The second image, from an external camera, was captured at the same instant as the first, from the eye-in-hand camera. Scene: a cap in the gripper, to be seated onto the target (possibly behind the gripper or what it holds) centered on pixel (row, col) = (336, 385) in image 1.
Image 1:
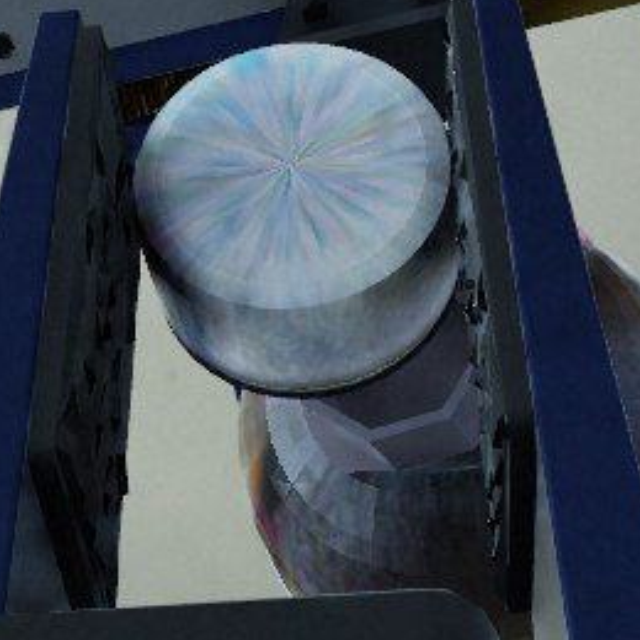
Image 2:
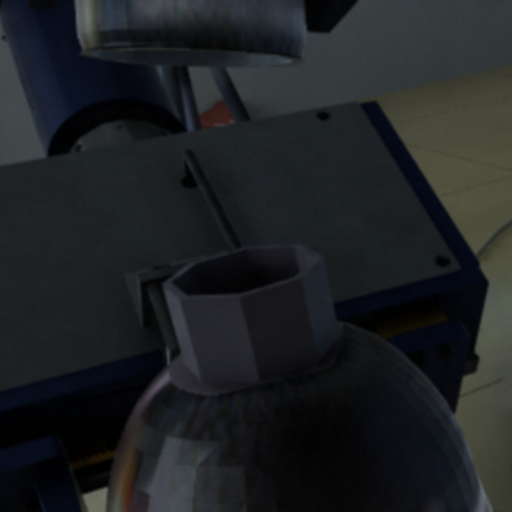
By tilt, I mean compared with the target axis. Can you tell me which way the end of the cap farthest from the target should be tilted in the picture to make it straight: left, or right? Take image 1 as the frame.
Left
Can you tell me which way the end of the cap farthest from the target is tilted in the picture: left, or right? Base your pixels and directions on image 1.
Right
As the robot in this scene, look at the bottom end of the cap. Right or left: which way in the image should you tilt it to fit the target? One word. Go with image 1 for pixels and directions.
right
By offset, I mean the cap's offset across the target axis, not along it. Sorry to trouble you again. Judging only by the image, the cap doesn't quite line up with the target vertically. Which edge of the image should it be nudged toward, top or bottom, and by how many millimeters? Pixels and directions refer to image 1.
Top, 2.7 mm
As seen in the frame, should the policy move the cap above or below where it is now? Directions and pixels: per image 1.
Above
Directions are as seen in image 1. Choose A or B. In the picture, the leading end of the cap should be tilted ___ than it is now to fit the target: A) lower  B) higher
B
